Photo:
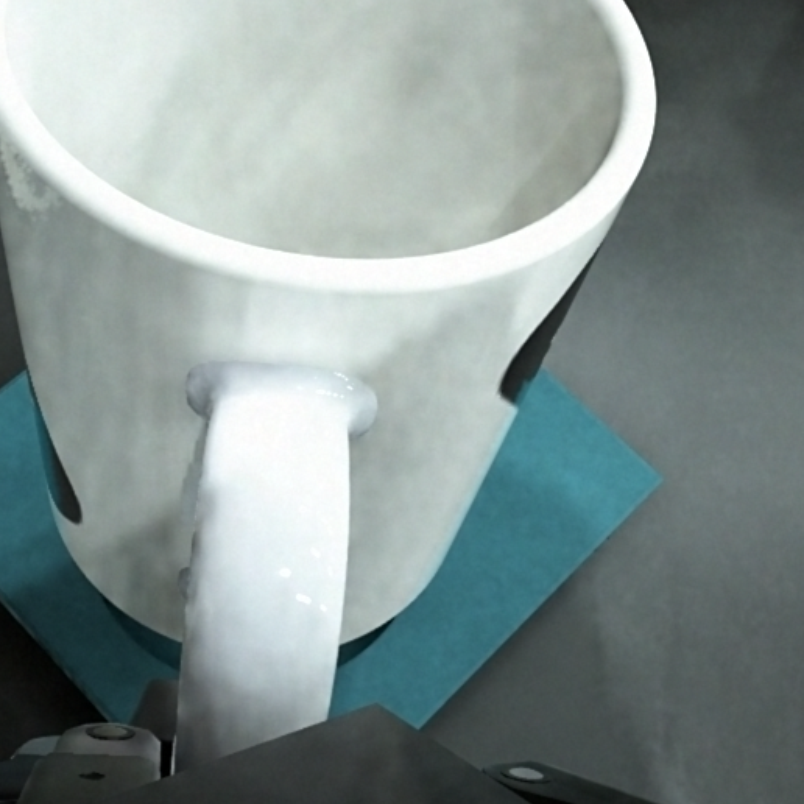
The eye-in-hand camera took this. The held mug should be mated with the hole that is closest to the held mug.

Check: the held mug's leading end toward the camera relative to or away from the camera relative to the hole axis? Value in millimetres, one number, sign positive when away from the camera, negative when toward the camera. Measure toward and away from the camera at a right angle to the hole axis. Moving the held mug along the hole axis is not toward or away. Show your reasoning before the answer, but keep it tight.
Leading end at (258, 467), hole at (255, 517)
Gap along the axis ≈ 54.2 mm
Pushed straight in, it lands at (250, 544)
Its miss has a component of 26.7 px toward the camera
Scale that way ≈ 3.79 px/mm
Offset = 26.7 / 3.79 = 7.0 mm
Answer: -7.0

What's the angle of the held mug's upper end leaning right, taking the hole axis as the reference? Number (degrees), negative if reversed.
1

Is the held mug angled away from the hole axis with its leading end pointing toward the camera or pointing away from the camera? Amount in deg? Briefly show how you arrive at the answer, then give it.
If it were straight, the held mug would be seen about 21° from end-on
It's seen about 33° from end-on
Its upper end leans 33 - 21 = 12° away from the camera, so its leading end points toward the camera
Answer: 12° toward

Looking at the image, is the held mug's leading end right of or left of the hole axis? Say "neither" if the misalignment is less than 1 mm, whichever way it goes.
neither

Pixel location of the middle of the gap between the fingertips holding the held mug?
(227, 754)

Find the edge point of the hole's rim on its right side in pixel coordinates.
(423, 534)

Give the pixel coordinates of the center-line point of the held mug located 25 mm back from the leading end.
(268, 395)

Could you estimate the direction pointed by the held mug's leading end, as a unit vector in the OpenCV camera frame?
[-0.12, 0.53, 0.84]

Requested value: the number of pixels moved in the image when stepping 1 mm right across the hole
4.0
